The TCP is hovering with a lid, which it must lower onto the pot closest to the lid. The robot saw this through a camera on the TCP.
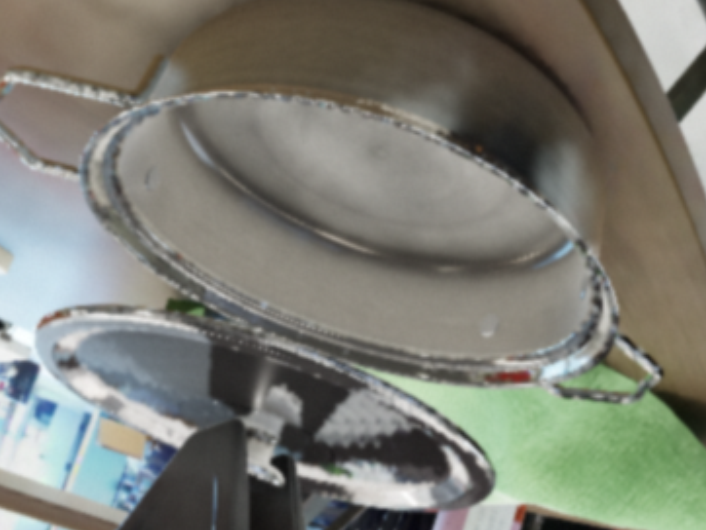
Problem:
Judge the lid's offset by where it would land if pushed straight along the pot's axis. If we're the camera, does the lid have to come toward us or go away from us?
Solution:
toward us

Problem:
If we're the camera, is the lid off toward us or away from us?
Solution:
away from us

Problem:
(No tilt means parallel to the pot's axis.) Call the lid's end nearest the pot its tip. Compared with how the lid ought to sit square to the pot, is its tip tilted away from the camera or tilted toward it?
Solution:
Away from the camera

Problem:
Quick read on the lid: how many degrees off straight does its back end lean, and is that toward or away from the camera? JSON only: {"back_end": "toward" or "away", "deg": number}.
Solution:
{"back_end": "toward", "deg": 6}

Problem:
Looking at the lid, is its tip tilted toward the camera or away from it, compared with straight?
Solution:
away

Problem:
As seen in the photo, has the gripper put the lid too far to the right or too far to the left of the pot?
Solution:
It has put it too far to the left.
